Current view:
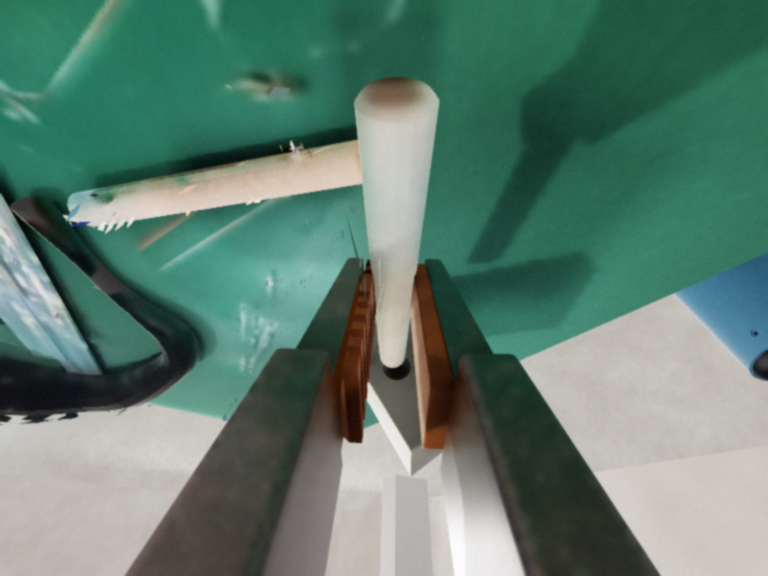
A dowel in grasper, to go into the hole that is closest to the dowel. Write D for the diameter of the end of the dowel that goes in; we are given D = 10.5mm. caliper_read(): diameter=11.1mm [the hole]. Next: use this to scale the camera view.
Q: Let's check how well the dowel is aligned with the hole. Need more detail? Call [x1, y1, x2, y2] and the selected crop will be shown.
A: [320, 290, 450, 420]
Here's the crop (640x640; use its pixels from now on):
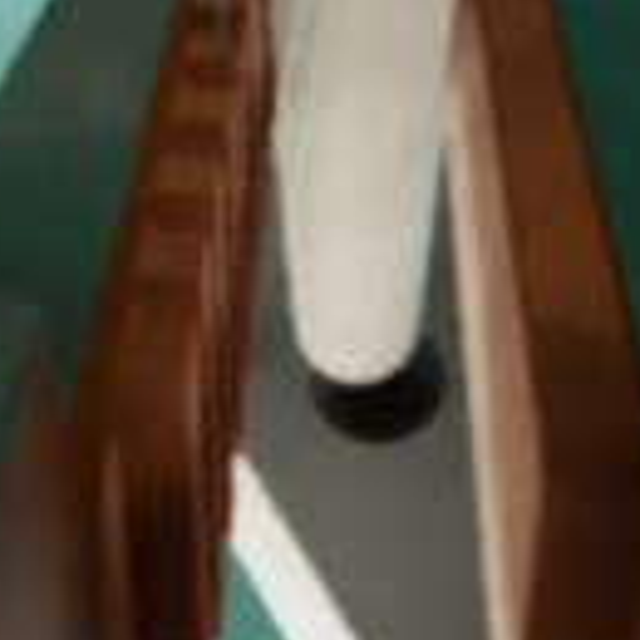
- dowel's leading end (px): (356, 325)
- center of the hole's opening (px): (378, 380)
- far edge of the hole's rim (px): (373, 325)
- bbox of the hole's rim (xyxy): [315, 325, 441, 440]
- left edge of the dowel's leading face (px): (294, 329)
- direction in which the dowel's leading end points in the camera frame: [0.02, 0.54, 0.84]
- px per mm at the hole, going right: 11.0
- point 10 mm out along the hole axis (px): (374, 323)
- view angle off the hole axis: 28°
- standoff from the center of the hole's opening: 9 mm
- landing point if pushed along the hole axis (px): (361, 378)
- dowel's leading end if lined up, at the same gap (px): (374, 327)
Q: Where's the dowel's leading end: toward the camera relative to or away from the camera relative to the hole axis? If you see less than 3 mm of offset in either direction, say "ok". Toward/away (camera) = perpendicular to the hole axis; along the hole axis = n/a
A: ok
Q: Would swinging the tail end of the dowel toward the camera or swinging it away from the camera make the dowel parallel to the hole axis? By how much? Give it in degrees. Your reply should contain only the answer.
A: 12° away
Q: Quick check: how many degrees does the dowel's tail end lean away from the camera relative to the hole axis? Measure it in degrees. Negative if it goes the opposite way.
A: -12
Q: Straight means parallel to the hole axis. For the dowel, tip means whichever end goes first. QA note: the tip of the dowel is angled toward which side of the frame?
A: Left
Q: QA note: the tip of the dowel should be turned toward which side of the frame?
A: Right
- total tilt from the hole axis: 12°
